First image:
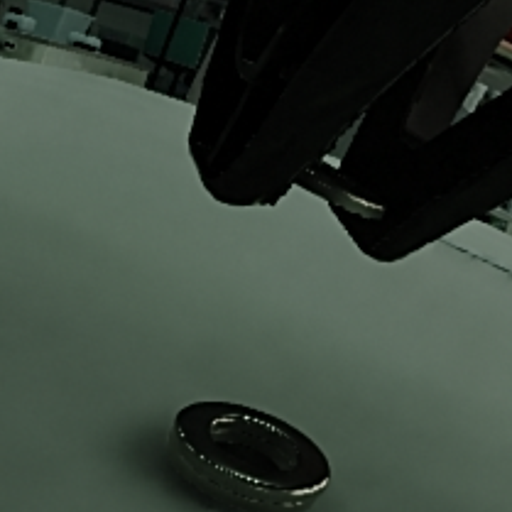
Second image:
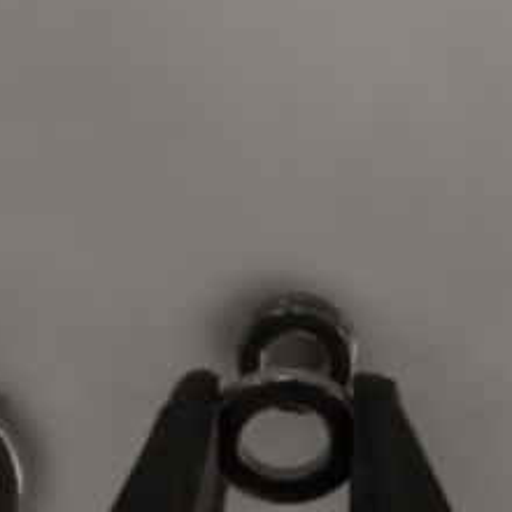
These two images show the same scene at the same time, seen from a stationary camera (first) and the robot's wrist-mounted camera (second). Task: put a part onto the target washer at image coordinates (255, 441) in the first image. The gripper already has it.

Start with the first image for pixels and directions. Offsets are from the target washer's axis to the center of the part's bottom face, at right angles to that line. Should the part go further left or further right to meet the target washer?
right
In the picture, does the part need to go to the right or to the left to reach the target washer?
It needs to go to the right.
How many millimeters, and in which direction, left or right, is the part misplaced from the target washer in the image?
5.8 mm, left
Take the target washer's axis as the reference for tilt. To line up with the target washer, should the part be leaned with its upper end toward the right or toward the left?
Its upper end should be leaned toward the left.
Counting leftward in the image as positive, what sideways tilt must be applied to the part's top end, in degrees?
7°
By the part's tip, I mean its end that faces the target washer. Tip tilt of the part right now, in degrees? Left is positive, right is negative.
+7°
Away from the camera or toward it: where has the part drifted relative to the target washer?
Away from it
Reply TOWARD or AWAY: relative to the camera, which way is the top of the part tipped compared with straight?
TOWARD
